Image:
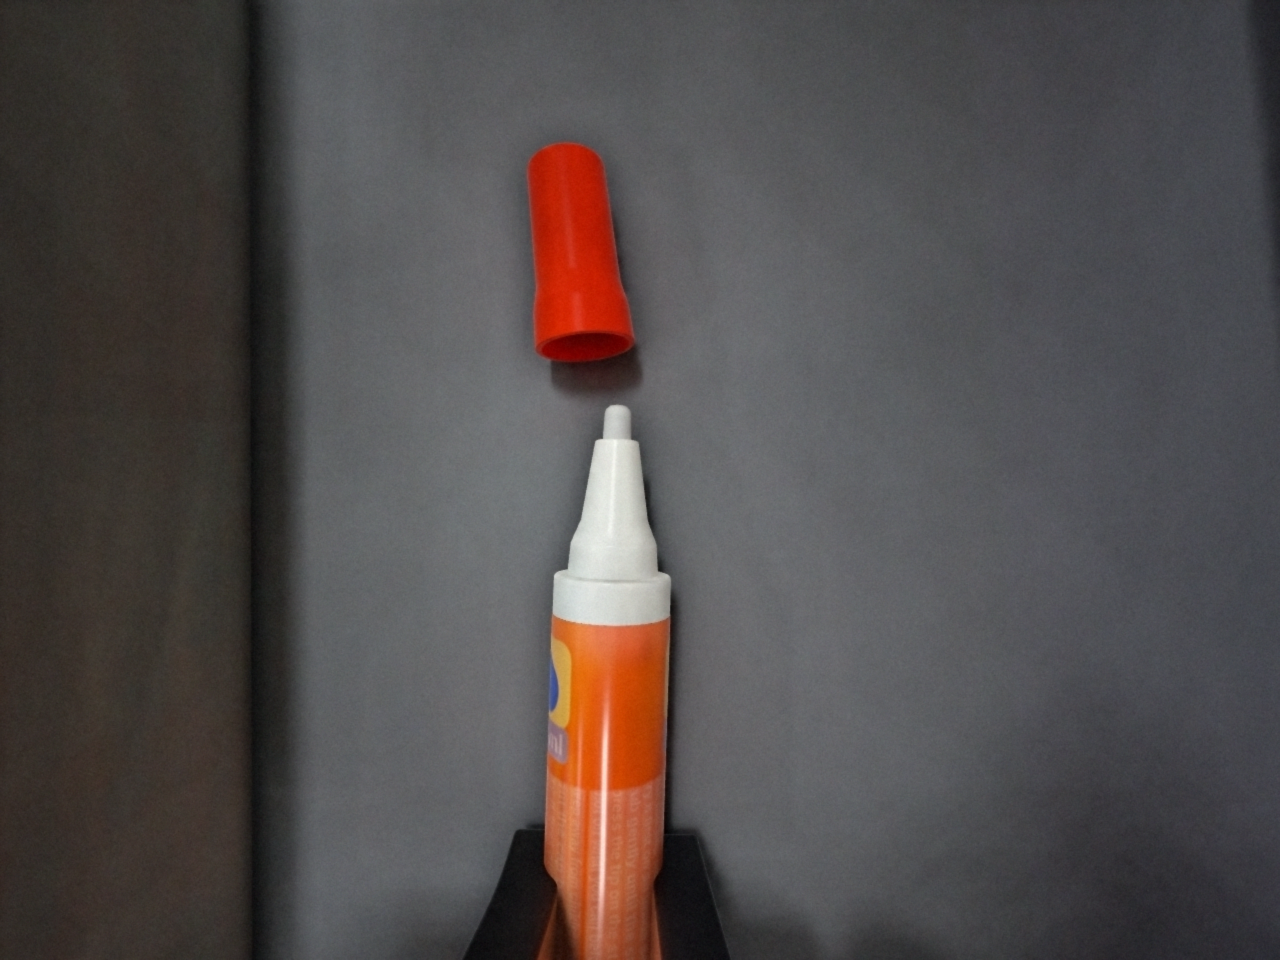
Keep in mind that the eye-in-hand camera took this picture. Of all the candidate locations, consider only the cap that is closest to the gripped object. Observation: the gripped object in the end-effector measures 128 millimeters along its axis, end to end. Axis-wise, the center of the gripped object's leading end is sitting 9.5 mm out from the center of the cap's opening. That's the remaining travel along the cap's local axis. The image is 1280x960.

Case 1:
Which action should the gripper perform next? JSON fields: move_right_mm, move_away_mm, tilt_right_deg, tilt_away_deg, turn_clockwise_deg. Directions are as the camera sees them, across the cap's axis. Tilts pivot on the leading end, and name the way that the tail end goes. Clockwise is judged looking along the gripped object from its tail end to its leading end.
{"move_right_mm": -3.7, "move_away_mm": 2.6, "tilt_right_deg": 8, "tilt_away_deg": 0, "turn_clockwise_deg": 0}
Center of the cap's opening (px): (585, 347)
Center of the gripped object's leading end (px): (618, 405)
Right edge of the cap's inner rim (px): (629, 343)
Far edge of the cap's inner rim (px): (587, 359)
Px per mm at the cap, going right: 6.9
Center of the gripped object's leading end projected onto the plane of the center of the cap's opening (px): (610, 339)
